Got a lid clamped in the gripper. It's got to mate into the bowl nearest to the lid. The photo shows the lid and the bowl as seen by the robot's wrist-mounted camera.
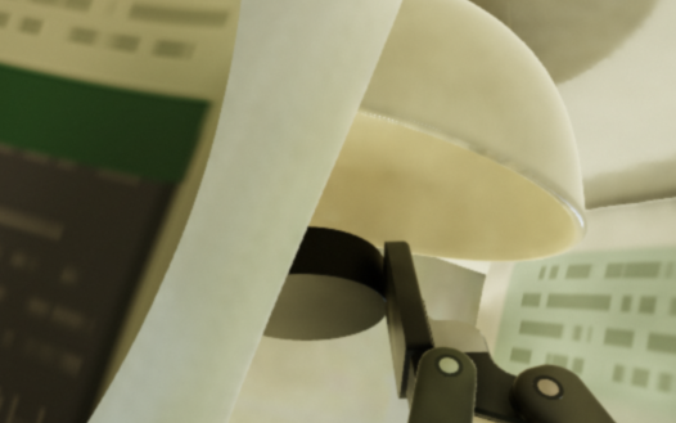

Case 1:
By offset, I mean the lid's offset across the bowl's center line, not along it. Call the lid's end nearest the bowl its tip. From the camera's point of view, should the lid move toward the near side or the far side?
Toward the near side.
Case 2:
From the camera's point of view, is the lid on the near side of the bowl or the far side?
The far side.
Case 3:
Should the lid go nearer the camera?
Yes
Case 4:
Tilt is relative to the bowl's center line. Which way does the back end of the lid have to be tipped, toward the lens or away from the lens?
Away from the lens
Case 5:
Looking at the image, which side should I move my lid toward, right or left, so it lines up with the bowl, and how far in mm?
Right, 0.8 mm
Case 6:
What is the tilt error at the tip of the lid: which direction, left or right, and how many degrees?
Left, 13°
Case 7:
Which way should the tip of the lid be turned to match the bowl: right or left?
Right
